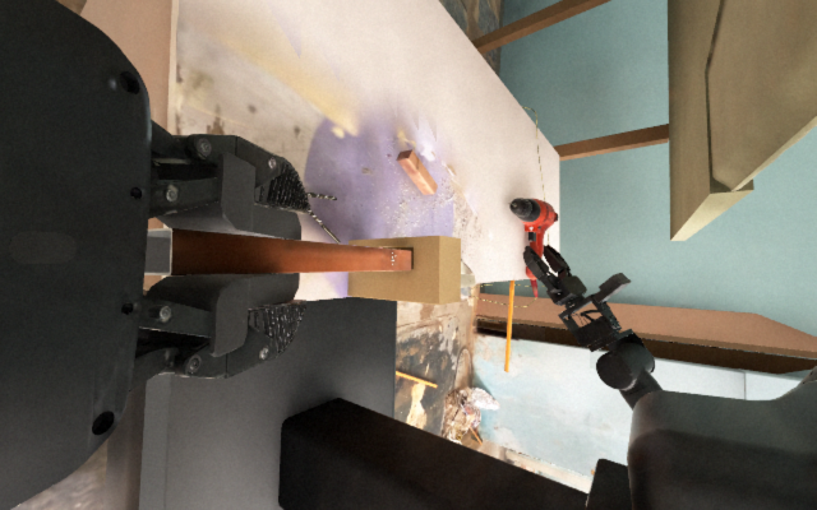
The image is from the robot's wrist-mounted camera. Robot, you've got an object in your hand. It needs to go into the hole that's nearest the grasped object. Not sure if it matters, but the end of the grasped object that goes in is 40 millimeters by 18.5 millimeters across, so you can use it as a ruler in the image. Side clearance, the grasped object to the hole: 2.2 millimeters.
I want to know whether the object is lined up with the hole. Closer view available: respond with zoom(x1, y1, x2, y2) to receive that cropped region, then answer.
zoom(240, 140, 470, 370)
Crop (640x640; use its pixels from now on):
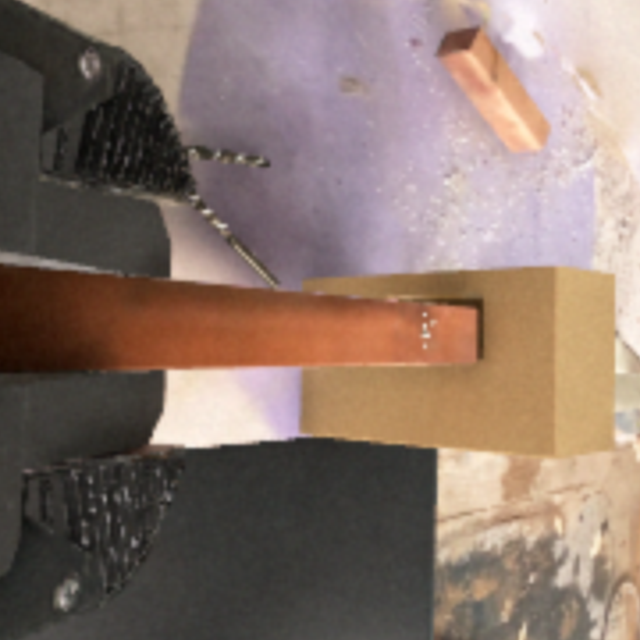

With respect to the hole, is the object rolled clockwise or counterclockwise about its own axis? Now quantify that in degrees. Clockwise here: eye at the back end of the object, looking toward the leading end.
1° counterclockwise

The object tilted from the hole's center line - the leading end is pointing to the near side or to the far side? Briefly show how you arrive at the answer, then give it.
If it were straight, the object would be seen about 40° from end-on
It's seen about 31° from end-on
Its back end leans 40 - 31 = 9° to the near side, so its leading end points to the far side
Answer: far side
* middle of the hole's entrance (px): [431, 327]
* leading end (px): [425, 335]
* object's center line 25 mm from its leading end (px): [384, 334]
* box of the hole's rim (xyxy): [384, 292, 483, 361]
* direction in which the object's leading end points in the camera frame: [0.48, 0.03, 0.88]
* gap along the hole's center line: 5.5 mm
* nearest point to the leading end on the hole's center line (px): [421, 326]
